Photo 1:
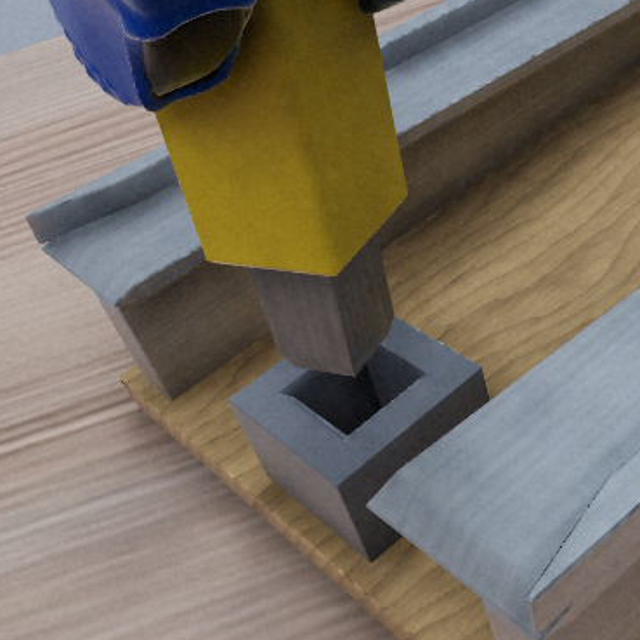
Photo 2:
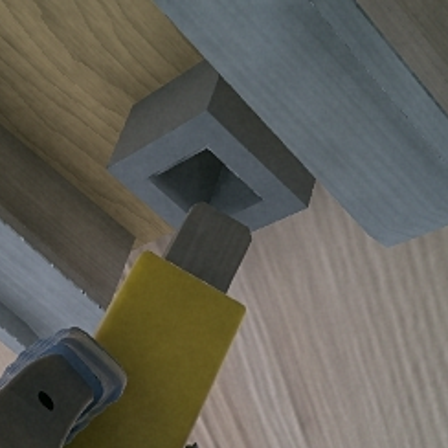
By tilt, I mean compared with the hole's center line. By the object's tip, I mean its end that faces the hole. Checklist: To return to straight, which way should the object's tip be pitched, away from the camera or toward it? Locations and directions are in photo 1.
The tip should be pitched 5° away from the camera.

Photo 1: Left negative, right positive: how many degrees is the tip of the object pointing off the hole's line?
-5°

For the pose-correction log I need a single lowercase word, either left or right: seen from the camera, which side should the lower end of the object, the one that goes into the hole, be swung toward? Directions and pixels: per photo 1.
right

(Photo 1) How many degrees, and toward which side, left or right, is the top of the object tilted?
5 degrees, right

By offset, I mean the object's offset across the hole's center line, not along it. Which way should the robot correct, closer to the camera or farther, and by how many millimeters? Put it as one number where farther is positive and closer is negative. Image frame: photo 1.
+5 mm

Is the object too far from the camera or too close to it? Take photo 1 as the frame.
Too close to the camera, by 5 mm.

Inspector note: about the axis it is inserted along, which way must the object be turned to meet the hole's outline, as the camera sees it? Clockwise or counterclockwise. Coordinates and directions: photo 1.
clockwise
